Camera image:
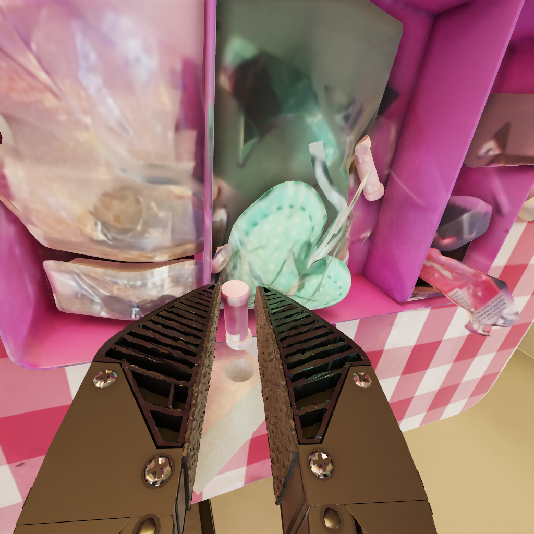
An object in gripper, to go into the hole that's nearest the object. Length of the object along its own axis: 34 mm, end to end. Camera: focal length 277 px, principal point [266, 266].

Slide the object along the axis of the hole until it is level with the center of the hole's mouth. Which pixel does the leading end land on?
[240, 369]

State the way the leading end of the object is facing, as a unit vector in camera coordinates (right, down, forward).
[-0.05, 0.82, 0.57]

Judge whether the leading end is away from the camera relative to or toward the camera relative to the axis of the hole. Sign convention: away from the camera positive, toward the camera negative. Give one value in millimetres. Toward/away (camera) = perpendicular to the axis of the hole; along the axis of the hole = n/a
0

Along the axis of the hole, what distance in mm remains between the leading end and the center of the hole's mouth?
19 mm

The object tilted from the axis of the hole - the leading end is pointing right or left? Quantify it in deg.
Left, 1°

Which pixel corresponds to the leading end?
[239, 340]

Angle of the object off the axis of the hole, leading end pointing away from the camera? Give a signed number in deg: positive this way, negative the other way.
8

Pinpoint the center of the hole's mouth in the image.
[239, 370]
